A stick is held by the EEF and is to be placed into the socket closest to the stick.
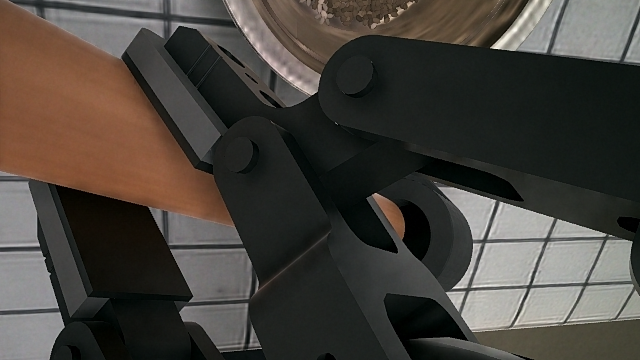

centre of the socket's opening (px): (393, 235)
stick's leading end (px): (376, 228)
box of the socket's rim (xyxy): [359, 198, 430, 274]
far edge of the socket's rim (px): (361, 223)
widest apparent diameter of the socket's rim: 76 px
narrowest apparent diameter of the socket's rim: 70 px
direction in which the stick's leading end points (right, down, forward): [0.52, 0.24, 0.82]
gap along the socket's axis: 0.6 mm
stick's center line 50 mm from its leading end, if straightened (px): (314, 206)
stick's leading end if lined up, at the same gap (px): (393, 235)
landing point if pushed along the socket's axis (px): (377, 229)
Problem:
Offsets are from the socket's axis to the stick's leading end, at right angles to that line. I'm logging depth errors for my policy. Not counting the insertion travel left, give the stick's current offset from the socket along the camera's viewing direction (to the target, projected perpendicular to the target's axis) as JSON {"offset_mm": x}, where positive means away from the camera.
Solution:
{"offset_mm": 8.0}
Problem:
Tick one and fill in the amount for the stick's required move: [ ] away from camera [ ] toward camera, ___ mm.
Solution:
Toward camera, 8.0 mm
